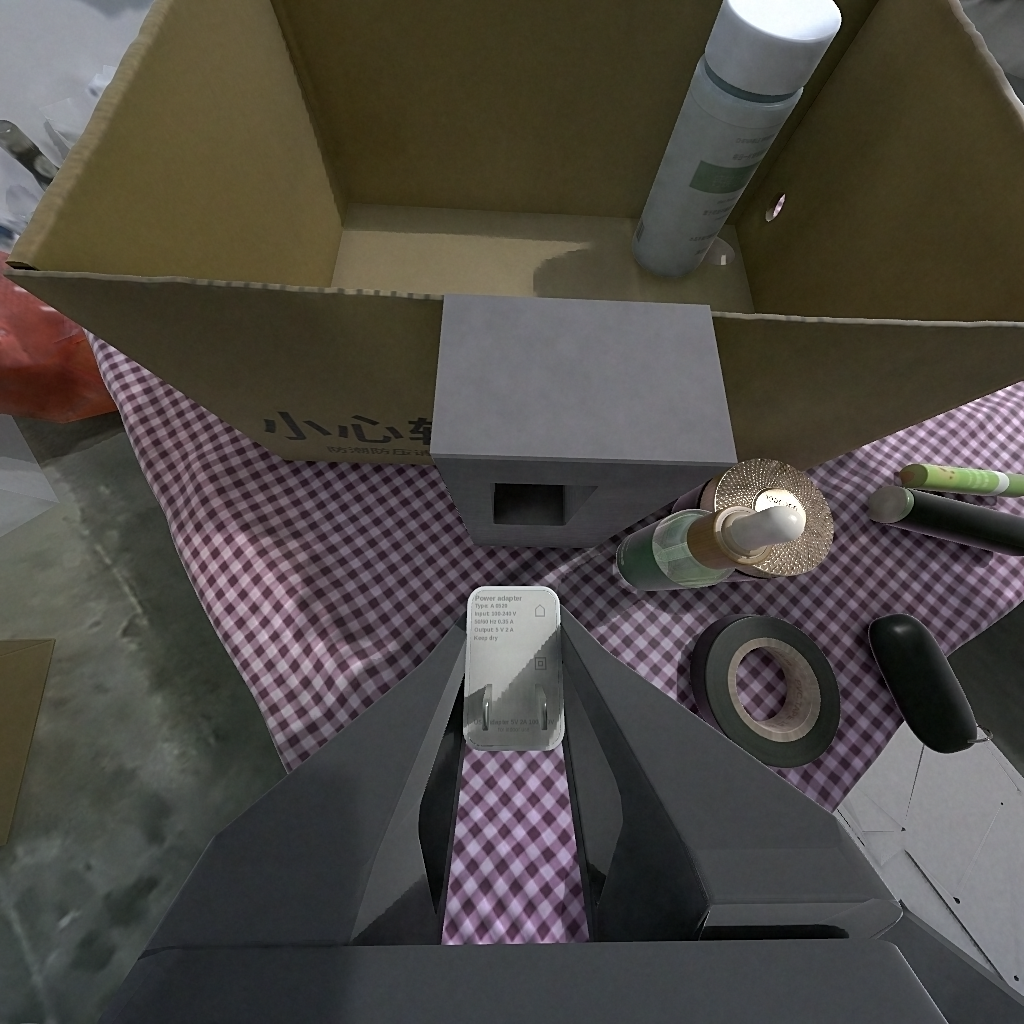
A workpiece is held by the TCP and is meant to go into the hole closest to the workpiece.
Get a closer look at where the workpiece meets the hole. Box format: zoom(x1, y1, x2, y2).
zoom(350, 410, 750, 810)
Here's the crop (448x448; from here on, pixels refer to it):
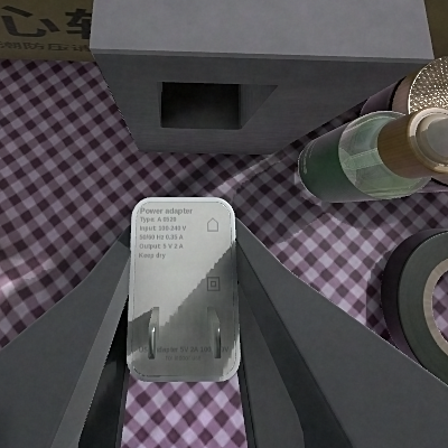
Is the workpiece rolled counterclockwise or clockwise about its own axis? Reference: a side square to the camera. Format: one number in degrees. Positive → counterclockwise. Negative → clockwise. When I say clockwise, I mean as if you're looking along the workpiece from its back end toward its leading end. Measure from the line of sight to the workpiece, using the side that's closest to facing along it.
-1
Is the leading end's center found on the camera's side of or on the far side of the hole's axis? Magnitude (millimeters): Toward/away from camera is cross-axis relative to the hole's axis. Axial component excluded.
Far side, 17 mm
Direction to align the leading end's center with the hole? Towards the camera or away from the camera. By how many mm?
Towards, 17 mm
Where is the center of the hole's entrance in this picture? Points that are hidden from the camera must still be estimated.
(207, 110)
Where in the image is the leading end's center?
(182, 201)
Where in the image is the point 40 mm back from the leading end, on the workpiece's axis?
(182, 347)
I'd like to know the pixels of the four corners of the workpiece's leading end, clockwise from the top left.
(137, 197), (228, 197), (212, 203), (149, 203)
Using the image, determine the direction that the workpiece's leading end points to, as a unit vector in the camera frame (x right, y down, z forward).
[0.00, -0.96, 0.28]
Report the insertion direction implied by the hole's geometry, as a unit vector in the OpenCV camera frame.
[0.02, -0.96, 0.26]
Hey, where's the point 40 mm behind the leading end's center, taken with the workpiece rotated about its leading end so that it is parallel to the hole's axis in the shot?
(179, 346)
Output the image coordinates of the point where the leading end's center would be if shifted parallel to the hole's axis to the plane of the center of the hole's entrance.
(183, 125)
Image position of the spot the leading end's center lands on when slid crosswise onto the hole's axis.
(207, 199)
